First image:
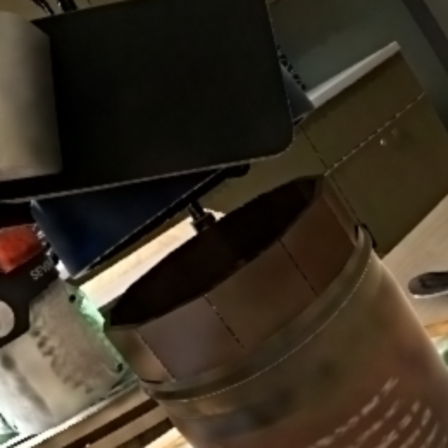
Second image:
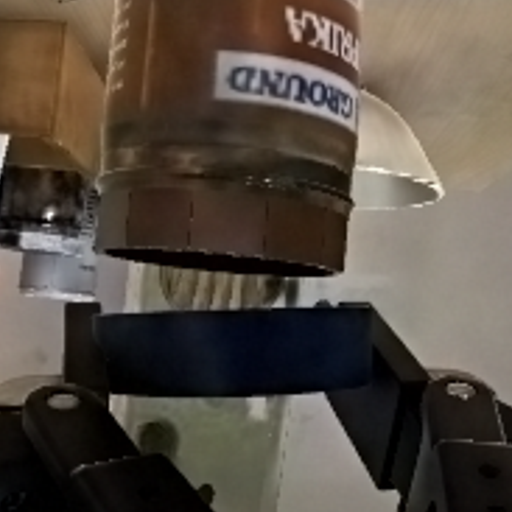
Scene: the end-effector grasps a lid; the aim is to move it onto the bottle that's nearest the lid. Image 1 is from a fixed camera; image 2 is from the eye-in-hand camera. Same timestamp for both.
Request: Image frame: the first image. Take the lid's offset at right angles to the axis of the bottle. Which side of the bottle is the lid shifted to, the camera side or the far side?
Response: The far side, 4 mm.

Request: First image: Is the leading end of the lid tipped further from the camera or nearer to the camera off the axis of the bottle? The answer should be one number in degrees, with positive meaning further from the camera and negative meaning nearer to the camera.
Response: -7

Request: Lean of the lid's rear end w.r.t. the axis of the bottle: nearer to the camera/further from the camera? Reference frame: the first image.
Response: further
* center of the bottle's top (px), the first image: [209, 247]
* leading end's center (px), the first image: [196, 196]
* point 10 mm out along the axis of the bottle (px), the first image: [176, 197]
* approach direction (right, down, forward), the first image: [0.54, 0.84, 0.02]
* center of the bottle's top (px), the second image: [217, 265]
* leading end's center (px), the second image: [232, 312]
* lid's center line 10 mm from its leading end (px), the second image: [233, 367]
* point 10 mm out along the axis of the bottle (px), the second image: [211, 321]
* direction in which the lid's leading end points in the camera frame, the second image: [0.00, -0.98, 0.18]
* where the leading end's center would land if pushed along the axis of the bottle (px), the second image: [237, 268]
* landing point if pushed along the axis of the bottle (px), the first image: [221, 234]

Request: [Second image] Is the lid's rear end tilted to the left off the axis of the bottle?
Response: no

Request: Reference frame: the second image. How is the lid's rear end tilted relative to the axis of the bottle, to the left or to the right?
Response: right
